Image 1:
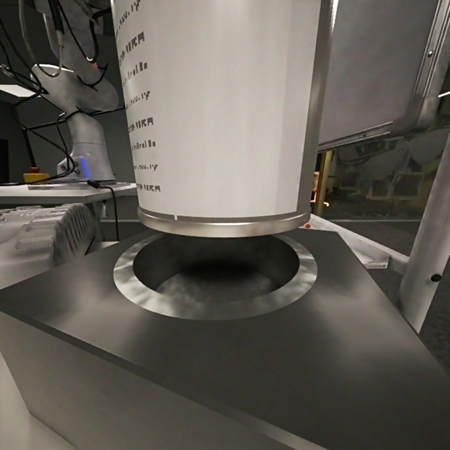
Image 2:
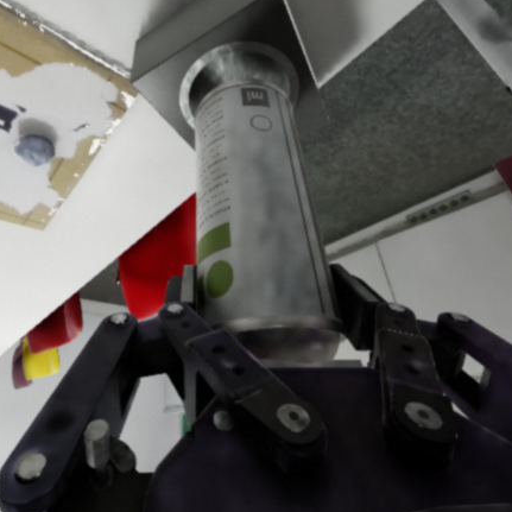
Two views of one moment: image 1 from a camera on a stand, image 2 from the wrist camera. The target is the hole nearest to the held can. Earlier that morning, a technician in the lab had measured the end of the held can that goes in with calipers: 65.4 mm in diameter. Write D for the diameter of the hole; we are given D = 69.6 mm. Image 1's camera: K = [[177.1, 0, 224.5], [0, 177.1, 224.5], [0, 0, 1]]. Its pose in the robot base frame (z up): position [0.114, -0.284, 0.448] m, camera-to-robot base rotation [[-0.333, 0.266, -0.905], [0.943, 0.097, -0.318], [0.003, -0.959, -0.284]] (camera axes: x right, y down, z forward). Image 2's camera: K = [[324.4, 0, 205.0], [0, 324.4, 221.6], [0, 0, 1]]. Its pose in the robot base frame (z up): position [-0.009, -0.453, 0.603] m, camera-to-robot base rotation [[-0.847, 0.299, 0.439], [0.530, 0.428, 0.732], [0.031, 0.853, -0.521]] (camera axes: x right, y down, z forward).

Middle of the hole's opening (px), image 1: [217, 249]
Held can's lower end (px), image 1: [224, 209]
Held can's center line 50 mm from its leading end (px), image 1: [224, 64]
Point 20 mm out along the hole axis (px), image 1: [217, 205]
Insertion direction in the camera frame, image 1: [0.00, 0.96, 0.28]
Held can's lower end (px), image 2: [242, 122]
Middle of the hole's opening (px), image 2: [238, 100]
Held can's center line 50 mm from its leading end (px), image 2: [249, 180]
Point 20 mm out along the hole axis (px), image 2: [241, 119]
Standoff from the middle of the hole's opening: 18.6 mm
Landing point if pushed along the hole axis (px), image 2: [240, 103]
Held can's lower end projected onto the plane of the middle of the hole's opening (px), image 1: [224, 250]
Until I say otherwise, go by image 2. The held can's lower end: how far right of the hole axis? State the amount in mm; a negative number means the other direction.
0.8
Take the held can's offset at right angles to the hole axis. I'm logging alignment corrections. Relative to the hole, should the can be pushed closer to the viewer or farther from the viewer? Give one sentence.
It should be pushed closer to the viewer.
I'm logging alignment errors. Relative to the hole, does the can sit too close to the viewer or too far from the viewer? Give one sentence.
It sits too far from the viewer.
